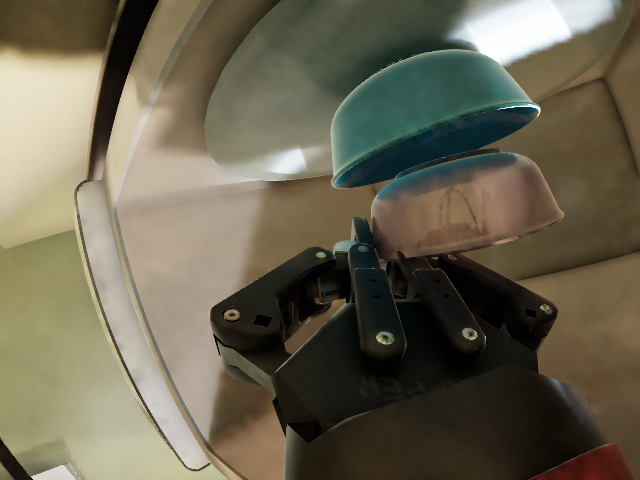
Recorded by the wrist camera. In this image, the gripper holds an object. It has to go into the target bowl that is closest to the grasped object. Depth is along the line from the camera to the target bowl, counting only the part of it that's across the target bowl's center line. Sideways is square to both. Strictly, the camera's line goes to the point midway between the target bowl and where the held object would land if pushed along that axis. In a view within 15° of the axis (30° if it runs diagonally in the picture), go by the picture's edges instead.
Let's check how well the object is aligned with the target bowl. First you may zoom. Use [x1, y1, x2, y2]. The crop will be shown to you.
[240, 0, 600, 360]
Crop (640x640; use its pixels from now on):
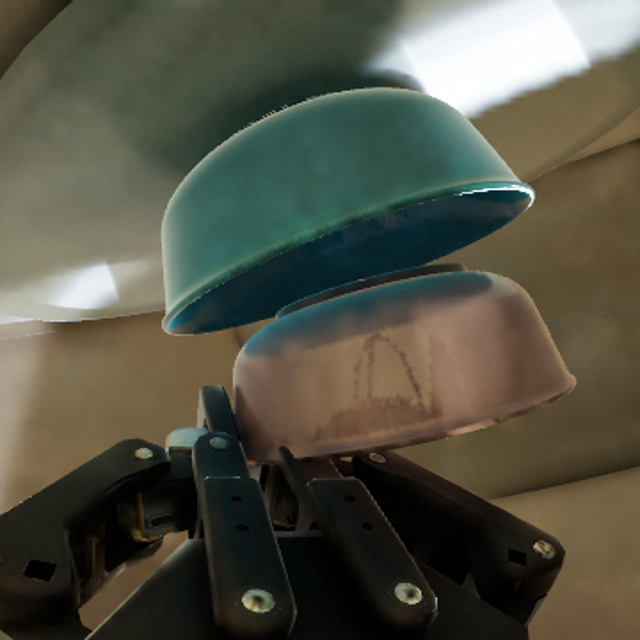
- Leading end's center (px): [370, 291]
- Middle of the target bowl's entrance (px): [351, 269]
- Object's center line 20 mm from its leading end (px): [386, 352]
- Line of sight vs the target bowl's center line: 82°
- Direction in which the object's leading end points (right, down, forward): [-0.24, -0.97, -0.03]
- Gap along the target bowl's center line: 6.3 mm
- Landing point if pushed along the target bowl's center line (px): [363, 272]
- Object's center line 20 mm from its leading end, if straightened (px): [391, 350]
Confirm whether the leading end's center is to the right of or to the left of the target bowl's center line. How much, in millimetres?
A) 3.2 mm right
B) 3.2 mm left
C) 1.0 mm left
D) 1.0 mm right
A
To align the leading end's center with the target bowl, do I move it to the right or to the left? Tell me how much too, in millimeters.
Left, 3.2 mm
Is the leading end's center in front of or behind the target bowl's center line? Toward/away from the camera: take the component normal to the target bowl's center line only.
Behind
